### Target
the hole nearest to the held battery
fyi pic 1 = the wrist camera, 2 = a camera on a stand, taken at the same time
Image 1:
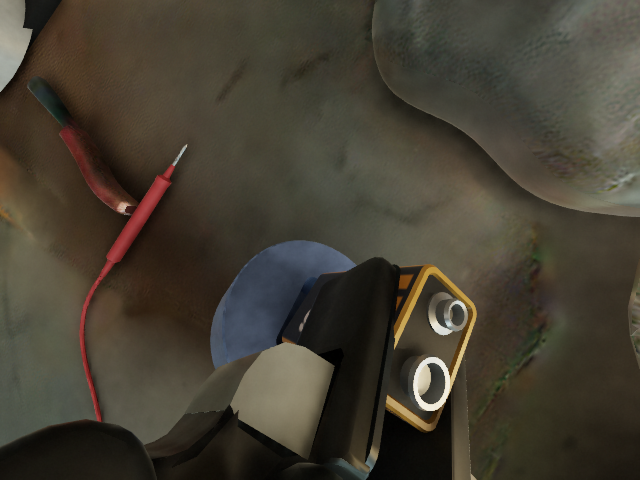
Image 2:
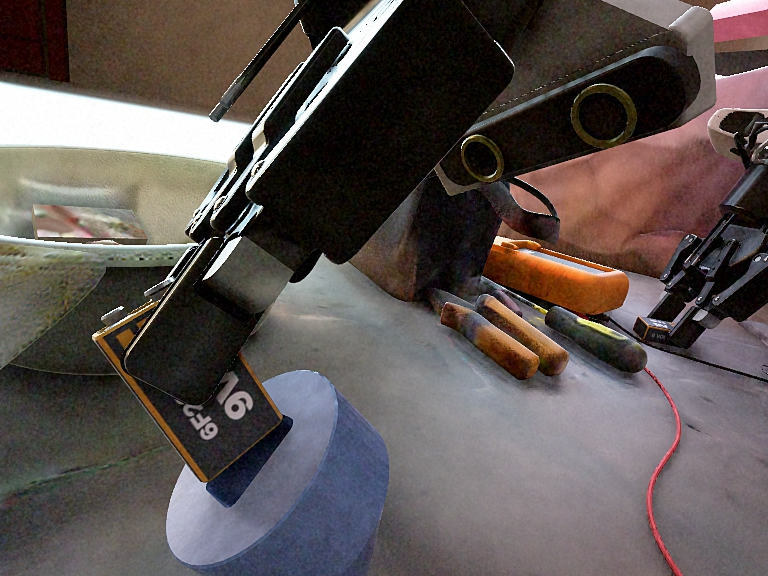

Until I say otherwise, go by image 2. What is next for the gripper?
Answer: Tilt the held battery's back end 14° down in the image and 8° towards the camera, pivoting on its leading end. Twist it 3° counterclockwise, as seen from its back end. Then guide it straight in.
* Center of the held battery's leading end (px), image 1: [320, 317]
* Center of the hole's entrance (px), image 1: [315, 320]
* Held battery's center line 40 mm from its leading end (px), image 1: [411, 339]
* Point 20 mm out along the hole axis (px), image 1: [346, 308]
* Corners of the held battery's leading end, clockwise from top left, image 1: [322, 269], [358, 298], [318, 369], [277, 340]
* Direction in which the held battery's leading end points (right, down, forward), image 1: [-0.44, 0.14, 0.89]
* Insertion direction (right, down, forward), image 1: [-0.44, 0.41, 0.80]
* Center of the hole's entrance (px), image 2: [249, 454]
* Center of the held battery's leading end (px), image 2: [238, 444]
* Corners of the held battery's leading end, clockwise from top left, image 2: [189, 469], [265, 408], [287, 418], [204, 487]
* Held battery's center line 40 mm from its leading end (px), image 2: [154, 324]
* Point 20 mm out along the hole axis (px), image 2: [199, 413]
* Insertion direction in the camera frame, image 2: [0.53, 0.70, 0.48]
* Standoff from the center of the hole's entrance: 5.2 mm
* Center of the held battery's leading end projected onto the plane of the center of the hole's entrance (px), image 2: [250, 454]
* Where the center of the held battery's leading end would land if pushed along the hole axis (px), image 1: [313, 320]
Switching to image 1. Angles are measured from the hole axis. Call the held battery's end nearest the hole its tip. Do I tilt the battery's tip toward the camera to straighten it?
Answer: Yes.
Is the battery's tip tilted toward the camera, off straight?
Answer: No.
